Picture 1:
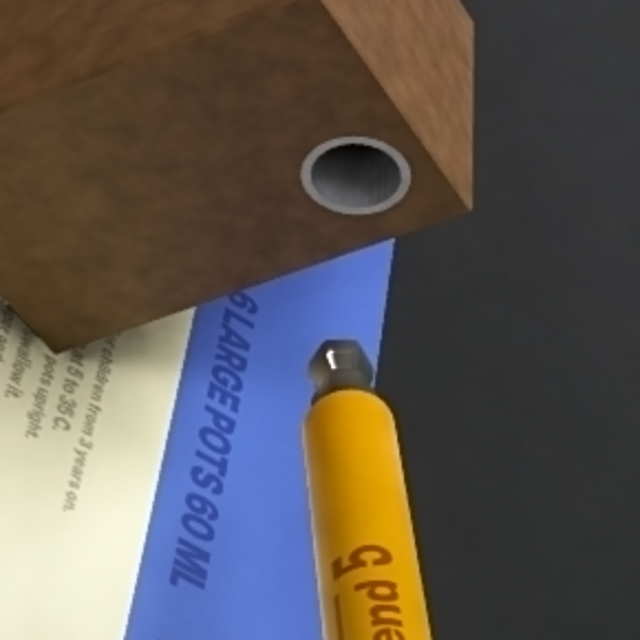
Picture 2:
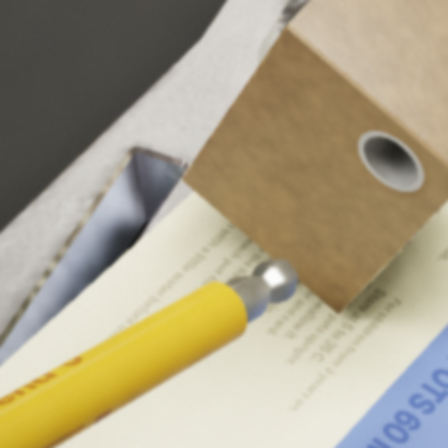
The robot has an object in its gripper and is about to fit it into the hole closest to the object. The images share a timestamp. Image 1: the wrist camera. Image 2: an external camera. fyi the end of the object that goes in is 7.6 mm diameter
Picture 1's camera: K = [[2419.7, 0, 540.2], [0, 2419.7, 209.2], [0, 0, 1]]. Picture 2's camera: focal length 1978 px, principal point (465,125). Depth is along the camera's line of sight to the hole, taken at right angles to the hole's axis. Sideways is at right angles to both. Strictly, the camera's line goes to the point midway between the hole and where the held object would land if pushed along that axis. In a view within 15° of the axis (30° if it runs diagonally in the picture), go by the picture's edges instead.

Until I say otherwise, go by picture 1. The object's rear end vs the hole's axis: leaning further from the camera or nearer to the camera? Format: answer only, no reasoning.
Nearer
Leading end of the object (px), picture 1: (338,358)
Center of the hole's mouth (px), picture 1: (355,176)

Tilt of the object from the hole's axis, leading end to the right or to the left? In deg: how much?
5° left
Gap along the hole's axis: 23.1 mm

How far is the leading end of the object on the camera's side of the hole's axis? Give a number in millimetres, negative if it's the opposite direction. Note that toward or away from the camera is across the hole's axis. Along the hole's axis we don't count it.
0.5
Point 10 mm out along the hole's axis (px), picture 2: (349,210)
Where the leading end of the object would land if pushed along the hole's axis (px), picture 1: (349,172)
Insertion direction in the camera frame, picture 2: [0.51, -0.62, 0.60]
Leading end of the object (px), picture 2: (286,274)
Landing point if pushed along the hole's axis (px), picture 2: (385,159)
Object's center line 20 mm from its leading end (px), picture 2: (178,336)
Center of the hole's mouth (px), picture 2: (390,161)
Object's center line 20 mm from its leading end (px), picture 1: (355,481)
